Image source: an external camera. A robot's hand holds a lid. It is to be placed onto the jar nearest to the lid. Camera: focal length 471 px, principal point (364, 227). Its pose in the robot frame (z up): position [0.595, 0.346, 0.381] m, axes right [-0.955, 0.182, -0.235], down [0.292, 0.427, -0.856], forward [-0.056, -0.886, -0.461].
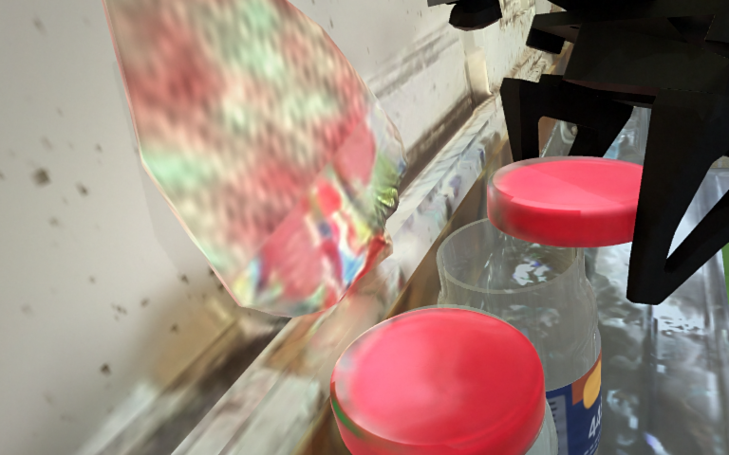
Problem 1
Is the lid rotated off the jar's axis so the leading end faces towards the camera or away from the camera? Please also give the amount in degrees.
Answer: 7° towards
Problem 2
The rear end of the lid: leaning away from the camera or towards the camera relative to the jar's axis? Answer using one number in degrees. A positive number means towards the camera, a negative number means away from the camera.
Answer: -7
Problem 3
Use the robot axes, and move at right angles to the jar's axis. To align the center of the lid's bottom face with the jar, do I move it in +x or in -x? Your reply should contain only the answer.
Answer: +x
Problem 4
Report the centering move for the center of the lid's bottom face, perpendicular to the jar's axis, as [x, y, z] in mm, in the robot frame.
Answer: [26.9, -6.8, 0.0]
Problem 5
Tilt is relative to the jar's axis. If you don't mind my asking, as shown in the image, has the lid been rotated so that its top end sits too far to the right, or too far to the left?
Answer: Its top end sits 5° too far to the right.
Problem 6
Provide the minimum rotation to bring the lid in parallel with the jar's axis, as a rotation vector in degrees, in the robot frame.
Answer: [-4, 8, 0]
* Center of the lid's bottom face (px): (569, 212)
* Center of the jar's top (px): (506, 249)
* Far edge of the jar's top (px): (507, 214)
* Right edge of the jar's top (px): (585, 244)
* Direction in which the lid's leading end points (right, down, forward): [0.12, 0.92, 0.38]
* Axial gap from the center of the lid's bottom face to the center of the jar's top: 13.1 mm
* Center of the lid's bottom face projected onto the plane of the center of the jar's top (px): (570, 238)
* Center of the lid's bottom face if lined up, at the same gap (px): (503, 224)
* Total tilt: 9°
